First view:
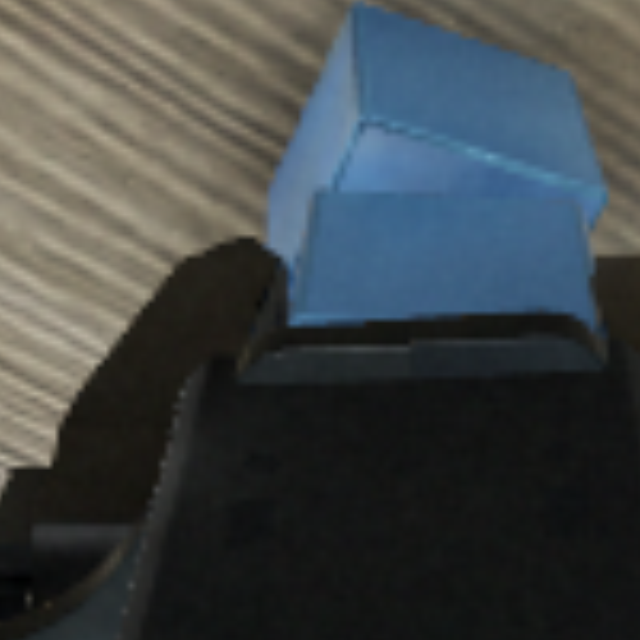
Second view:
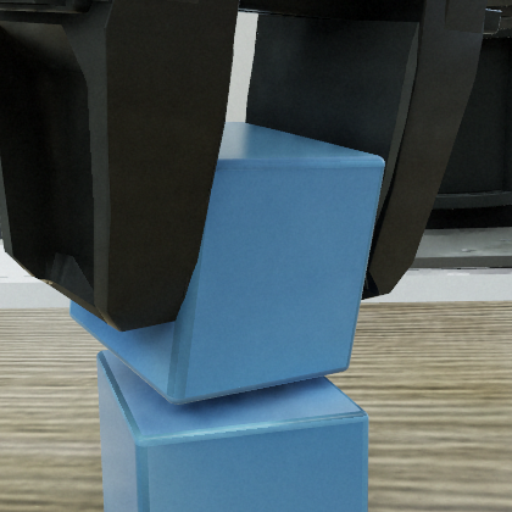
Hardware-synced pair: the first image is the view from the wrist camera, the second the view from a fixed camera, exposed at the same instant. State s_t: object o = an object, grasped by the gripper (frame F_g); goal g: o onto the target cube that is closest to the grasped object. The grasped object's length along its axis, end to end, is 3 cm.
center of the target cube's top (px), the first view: [435, 266]
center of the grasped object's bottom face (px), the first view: [440, 309]
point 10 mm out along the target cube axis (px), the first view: [441, 320]
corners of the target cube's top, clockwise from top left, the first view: [359, 112], [616, 195], [501, 402], [258, 331]
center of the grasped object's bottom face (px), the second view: [201, 343]
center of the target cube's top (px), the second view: [217, 377]
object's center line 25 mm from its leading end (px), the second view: [223, 172]
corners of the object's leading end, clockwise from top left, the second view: [65, 316], [221, 296], [352, 373], [173, 410]
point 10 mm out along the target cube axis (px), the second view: [215, 308]
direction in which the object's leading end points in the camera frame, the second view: [-0.08, 0.97, 0.23]
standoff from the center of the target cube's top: 4.1 mm
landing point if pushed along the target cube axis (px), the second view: [202, 371]
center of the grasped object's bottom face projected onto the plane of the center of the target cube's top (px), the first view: [437, 287]

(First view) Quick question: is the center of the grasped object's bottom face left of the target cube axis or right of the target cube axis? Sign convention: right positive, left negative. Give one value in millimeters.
0.0

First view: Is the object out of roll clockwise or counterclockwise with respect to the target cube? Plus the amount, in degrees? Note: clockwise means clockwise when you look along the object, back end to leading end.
counterclockwise, 20°

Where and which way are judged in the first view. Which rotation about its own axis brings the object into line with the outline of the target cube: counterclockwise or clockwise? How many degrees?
clockwise, 20°

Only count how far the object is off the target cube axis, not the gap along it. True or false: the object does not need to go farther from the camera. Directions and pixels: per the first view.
True

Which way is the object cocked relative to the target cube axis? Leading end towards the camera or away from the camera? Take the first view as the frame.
away

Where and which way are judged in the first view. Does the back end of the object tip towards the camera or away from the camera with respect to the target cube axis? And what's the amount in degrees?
towards, 8°

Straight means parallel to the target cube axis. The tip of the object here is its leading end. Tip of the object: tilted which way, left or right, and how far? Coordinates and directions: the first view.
3° to the right

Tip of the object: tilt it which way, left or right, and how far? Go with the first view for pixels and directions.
3° to the left
